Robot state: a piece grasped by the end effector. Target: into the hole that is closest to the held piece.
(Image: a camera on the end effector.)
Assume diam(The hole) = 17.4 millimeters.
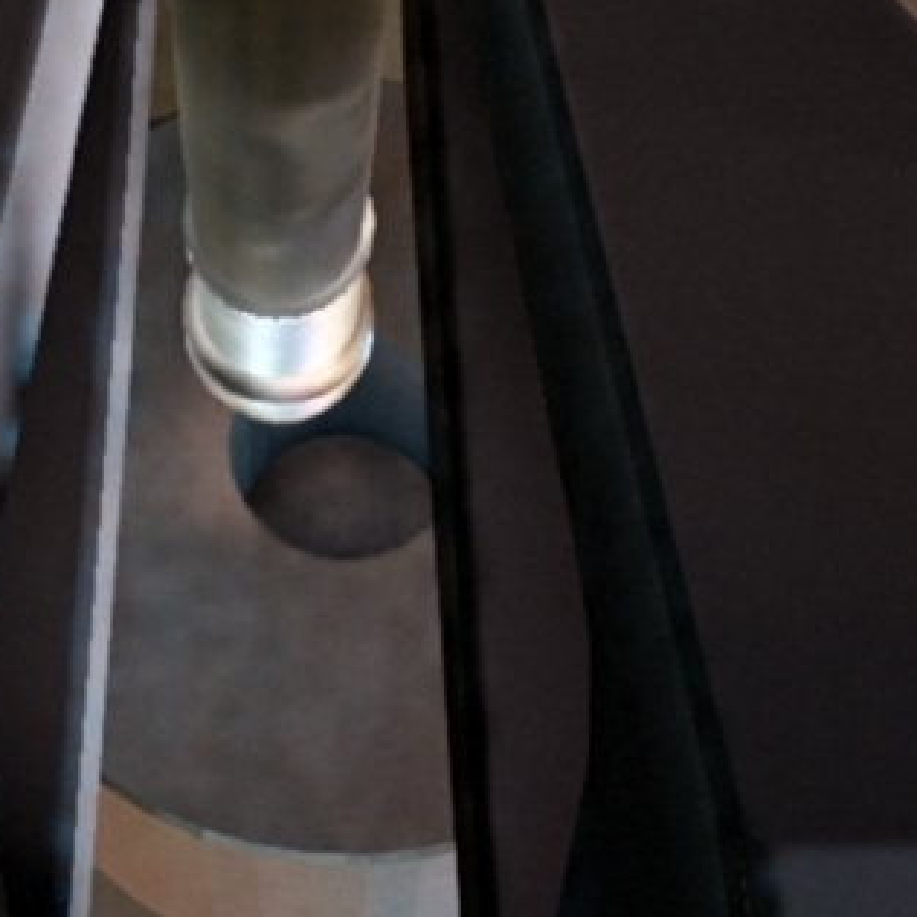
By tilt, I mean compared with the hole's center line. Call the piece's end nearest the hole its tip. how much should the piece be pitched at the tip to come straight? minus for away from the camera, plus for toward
+6°
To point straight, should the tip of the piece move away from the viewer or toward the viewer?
toward
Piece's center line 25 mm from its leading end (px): [278, 247]
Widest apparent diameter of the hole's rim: 235 px
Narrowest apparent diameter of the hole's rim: 226 px
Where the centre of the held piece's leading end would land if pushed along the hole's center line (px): [279, 371]
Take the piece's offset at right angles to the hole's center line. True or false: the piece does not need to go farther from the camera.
True
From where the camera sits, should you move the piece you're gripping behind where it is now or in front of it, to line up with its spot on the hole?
In front
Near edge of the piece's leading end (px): [277, 425]
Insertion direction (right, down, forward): [0.01, 0.47, 0.88]
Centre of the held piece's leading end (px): [278, 337]
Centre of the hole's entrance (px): [345, 445]
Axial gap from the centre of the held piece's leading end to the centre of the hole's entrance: 7.7 mm
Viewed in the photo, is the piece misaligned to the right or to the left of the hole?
Left
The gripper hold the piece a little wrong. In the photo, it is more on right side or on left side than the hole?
Left side
